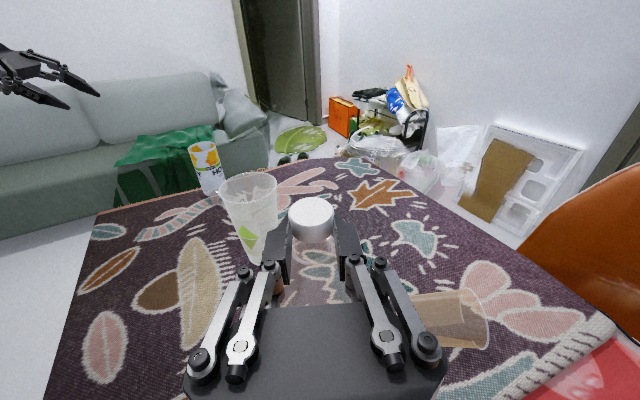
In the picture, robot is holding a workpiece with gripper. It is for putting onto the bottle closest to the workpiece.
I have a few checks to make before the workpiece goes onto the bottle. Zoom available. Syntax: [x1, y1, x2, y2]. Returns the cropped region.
[280, 180, 380, 280]
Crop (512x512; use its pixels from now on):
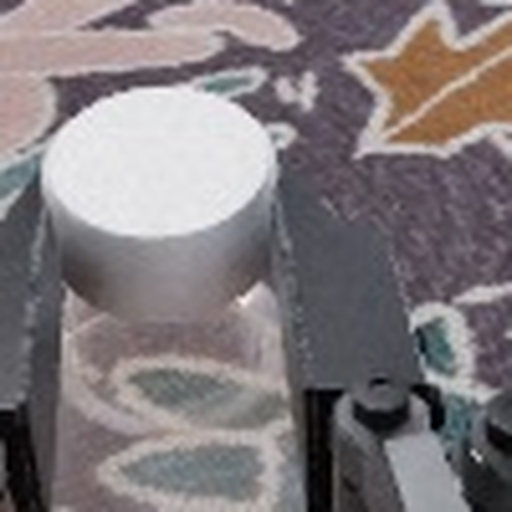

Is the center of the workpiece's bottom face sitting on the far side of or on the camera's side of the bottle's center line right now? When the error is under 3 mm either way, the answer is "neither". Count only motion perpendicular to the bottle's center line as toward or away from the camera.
neither

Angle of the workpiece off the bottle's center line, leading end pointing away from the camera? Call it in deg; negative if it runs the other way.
4.3

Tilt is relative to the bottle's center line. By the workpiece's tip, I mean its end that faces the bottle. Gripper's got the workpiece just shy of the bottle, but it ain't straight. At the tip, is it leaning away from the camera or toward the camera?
Away

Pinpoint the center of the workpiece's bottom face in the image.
x=164, y=236

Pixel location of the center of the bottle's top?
x=168, y=330

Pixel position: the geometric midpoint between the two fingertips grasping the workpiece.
x=161, y=165

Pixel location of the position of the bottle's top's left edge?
x=47, y=340

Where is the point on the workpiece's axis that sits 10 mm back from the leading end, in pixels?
x=160, y=186

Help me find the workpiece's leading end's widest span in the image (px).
225

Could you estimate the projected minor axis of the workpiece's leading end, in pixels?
162

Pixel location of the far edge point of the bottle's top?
x=163, y=249

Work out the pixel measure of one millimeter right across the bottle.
6.5

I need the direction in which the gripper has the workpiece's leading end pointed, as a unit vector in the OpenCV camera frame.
[0.04, 0.76, 0.65]

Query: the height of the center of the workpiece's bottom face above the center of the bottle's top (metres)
0.020

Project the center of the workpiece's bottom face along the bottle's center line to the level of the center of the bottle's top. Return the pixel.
x=171, y=332
